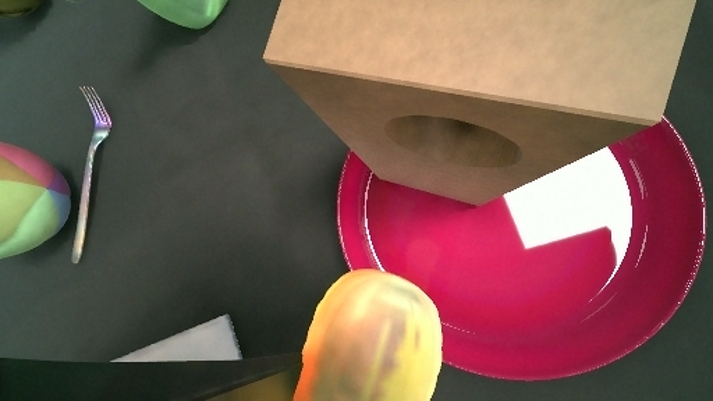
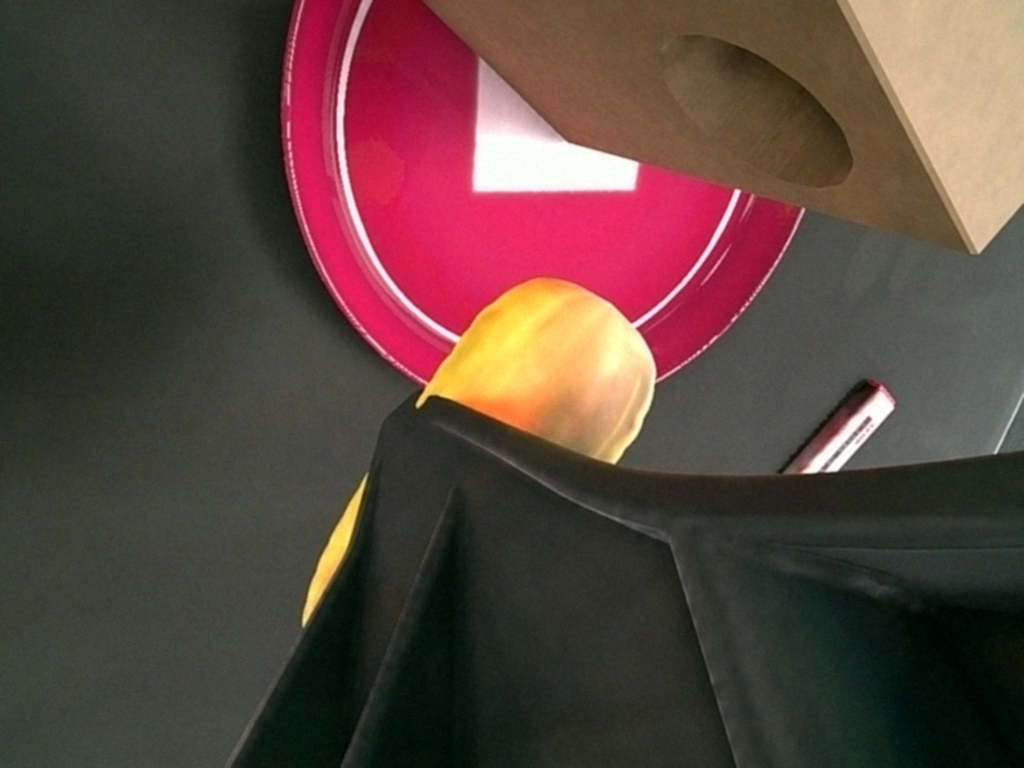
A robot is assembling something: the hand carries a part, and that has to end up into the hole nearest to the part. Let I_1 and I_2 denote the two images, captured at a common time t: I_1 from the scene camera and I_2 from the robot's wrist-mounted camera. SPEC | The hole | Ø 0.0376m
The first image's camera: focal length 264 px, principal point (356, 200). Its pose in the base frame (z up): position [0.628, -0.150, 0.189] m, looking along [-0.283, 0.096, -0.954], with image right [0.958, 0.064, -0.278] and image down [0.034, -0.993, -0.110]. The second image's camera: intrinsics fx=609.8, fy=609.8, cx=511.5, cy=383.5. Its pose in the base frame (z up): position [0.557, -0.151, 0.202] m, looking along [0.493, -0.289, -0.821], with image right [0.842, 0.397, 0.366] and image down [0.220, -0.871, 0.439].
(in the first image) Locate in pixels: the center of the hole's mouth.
(447, 145)
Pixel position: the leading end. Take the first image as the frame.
(393, 275)
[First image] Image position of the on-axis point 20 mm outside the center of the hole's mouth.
(426, 213)
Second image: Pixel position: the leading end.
(610, 303)
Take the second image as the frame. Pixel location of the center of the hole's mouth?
(750, 117)
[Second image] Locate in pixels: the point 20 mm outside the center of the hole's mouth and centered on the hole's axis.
(674, 216)
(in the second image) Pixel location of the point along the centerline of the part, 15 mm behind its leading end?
(556, 373)
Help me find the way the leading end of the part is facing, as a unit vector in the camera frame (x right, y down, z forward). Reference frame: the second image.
[0.60, -0.79, -0.16]
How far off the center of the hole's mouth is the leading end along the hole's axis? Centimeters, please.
3.85 cm
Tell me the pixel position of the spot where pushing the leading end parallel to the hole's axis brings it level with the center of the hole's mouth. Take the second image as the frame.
(760, 106)
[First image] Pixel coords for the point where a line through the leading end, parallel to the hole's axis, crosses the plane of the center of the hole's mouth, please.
(436, 137)
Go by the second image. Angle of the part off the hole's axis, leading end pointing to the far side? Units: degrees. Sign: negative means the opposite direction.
-0.1
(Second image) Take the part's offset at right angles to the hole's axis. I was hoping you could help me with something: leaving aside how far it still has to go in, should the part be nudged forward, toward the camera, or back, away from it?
back
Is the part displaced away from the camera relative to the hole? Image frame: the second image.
No
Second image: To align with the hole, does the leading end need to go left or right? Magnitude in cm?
0.03 cm left
